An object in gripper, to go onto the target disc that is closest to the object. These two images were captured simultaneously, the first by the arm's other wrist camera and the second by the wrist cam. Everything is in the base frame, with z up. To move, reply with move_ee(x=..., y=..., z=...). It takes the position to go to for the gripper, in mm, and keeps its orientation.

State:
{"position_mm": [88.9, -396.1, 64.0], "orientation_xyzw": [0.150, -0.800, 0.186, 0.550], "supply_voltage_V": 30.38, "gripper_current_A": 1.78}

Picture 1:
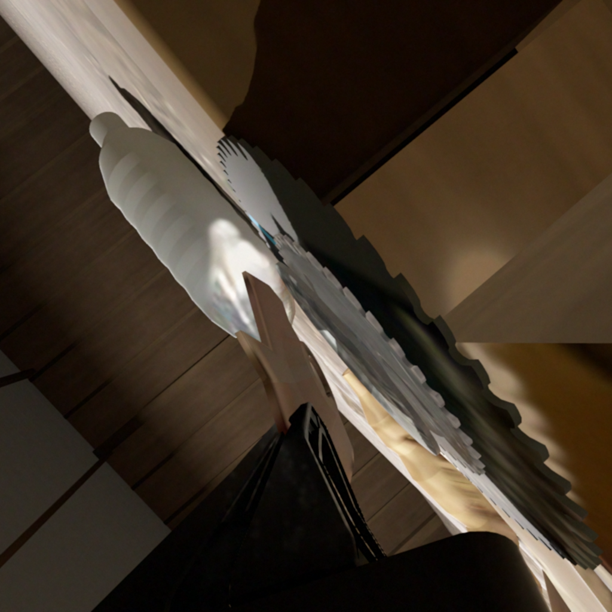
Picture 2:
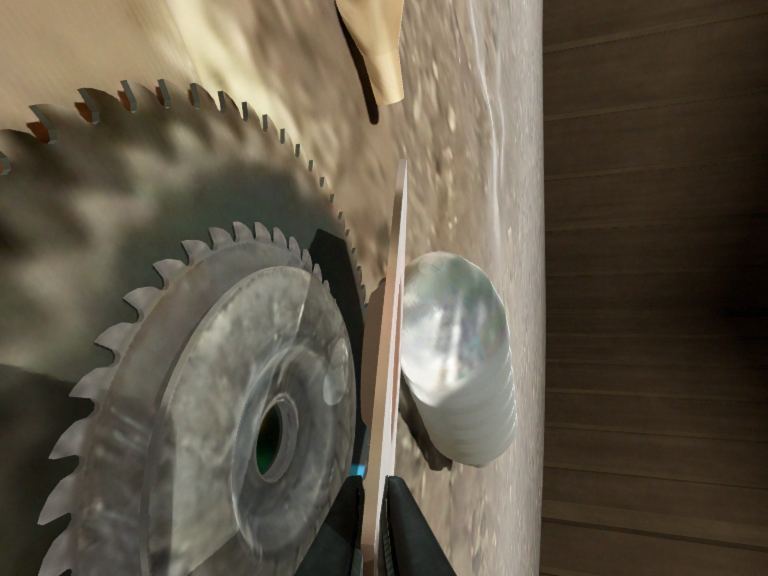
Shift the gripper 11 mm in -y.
move_ee(x=88.9, y=-407.1, z=64.0)
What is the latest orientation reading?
[0.150, -0.800, 0.186, 0.550]
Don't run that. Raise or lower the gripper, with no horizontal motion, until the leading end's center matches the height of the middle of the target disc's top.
move_ee(x=88.9, y=-396.1, z=51.1)
